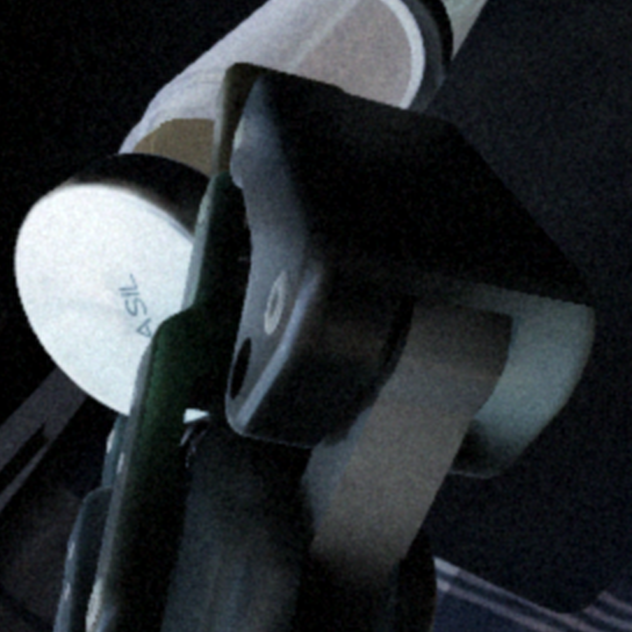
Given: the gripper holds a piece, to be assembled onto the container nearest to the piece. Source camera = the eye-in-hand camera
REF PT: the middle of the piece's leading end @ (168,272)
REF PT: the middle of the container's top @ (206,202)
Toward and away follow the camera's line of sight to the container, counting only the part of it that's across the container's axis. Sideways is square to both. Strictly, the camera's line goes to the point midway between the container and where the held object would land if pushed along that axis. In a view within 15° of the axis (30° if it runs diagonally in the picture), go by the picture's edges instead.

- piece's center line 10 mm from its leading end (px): (135,302)
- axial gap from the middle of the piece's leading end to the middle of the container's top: 24.0 mm
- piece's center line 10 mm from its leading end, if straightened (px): (141,303)

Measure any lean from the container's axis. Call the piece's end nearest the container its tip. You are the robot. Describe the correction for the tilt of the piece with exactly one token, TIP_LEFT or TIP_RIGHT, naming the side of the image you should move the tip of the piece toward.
TIP_LEFT

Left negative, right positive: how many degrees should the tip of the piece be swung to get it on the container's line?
-5.0°

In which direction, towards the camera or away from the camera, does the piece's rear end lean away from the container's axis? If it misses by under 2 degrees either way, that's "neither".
away

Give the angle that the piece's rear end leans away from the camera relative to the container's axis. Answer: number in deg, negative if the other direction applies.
+4.0
